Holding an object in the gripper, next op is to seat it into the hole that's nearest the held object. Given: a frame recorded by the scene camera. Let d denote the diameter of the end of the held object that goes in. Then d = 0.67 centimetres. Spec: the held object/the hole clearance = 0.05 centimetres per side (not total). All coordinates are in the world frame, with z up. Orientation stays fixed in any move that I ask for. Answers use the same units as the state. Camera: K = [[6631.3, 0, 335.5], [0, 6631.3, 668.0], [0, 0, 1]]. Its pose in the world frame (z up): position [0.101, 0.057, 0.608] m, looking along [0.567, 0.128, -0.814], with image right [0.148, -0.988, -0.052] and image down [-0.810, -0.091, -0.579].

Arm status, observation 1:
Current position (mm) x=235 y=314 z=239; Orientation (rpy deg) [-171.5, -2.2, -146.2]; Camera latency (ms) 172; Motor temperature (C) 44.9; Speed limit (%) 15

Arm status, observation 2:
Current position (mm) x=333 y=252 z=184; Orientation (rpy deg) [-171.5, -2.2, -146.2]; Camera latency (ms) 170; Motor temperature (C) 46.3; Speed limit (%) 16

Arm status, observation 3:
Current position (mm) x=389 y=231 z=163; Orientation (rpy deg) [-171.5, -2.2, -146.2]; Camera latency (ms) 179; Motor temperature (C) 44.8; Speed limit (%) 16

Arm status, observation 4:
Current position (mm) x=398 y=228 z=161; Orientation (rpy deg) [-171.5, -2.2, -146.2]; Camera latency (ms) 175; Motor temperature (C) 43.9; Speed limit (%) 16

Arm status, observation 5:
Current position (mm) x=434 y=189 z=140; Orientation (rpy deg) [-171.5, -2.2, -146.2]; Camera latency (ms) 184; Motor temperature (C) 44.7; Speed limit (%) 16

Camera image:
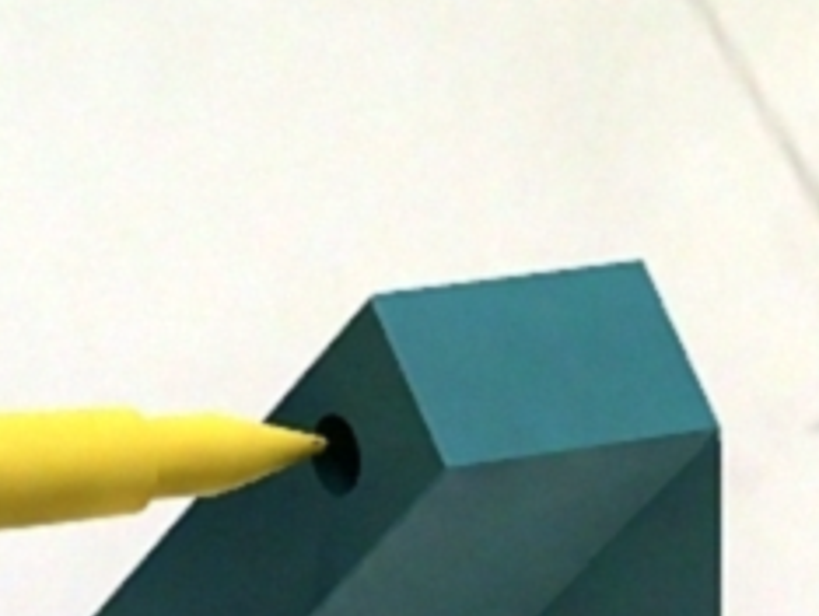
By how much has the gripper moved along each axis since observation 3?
x=45 y=-42 z=-23

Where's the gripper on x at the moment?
434

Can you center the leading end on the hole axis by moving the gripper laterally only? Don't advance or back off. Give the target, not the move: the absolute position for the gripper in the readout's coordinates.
x=433 y=189 z=139
